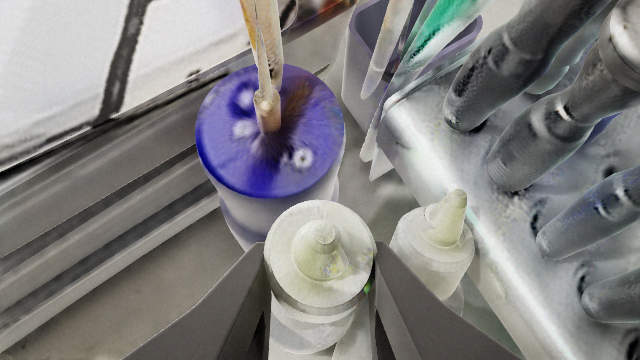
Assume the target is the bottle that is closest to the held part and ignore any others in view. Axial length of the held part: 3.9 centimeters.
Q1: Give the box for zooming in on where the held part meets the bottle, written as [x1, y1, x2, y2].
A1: [250, 160, 450, 360]
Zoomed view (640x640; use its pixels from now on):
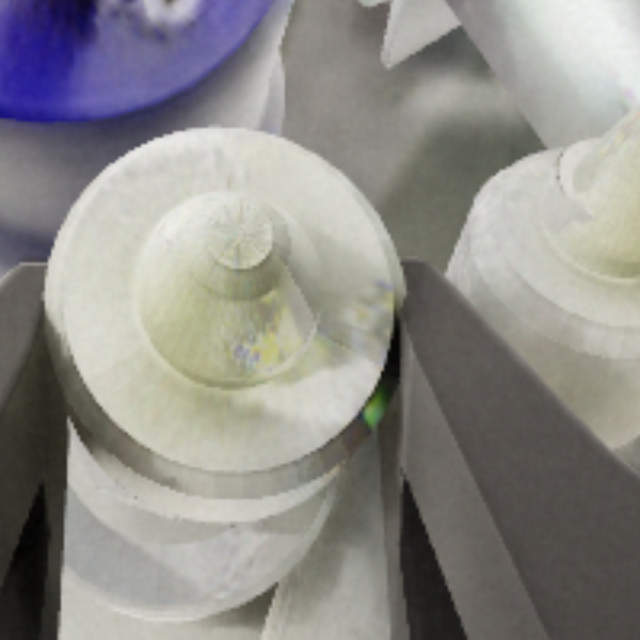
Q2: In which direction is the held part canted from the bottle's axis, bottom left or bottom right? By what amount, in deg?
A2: left, 1 degree
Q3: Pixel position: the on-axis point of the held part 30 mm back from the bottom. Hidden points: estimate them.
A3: [221, 265]
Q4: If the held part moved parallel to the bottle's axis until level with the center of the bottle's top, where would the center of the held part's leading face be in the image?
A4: [217, 396]
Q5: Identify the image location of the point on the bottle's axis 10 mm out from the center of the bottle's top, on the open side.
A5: [161, 390]
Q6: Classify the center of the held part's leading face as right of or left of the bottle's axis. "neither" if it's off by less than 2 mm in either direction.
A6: right
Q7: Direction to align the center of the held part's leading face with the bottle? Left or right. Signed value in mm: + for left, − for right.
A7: 4
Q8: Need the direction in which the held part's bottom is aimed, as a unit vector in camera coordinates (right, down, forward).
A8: [-0.01, 0.34, 0.94]
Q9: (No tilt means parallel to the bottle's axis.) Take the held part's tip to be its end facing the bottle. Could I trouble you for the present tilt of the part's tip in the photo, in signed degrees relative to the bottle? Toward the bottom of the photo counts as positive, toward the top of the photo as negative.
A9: +3°
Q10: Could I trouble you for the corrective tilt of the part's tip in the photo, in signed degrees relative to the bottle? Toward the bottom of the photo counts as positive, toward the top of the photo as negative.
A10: -3°
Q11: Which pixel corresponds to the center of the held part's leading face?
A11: [216, 362]
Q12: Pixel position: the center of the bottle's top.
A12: [165, 402]
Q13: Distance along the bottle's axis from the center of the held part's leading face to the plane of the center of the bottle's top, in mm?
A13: Hard to tell from nearly end-on: roughly 20 to 36 mm. A side view would settle it.
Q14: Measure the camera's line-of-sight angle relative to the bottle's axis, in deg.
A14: 6 degrees
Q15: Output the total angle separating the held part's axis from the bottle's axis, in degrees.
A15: 3 degrees
